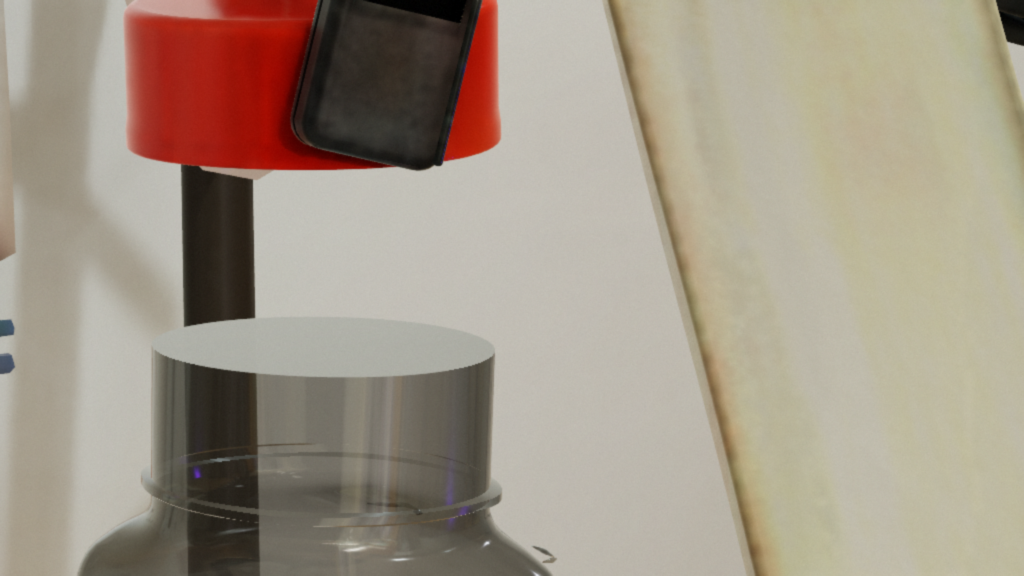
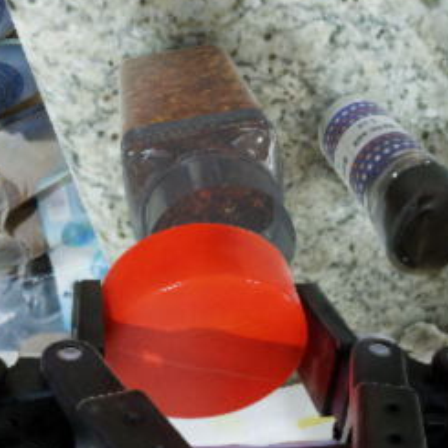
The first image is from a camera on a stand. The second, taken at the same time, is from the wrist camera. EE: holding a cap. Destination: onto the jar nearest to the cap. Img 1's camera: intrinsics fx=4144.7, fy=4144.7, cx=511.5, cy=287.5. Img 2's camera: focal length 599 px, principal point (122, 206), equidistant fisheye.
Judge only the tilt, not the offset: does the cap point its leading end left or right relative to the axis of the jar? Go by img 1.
right

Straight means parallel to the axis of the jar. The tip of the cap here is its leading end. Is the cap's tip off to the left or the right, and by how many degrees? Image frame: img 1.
The right, 3°

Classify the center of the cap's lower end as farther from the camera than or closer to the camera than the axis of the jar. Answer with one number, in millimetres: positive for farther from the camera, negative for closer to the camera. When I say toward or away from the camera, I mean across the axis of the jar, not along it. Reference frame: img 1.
12.3

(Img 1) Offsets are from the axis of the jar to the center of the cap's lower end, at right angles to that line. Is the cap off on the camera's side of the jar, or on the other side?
the other side

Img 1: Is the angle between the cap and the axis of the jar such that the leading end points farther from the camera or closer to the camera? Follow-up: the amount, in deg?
2 deg farther

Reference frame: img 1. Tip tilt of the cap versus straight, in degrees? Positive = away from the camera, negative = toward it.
+2°
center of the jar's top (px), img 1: (323, 344)
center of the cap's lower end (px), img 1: (315, 145)
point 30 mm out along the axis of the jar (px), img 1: (326, 141)
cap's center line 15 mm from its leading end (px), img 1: (311, 45)
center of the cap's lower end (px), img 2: (195, 301)
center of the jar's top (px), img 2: (221, 253)
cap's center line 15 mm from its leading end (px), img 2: (202, 339)
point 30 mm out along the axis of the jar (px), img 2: (237, 312)
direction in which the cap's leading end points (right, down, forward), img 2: [-0.03, -0.56, 0.83]
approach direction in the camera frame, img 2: [-0.02, -0.51, 0.86]
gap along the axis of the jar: 27.8 mm
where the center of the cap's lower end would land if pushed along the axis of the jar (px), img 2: (185, 246)
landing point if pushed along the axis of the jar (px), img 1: (312, 330)

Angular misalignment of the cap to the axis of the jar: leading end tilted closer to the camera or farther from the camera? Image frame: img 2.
closer

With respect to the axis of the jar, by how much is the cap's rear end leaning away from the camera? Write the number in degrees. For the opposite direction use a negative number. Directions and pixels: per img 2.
4
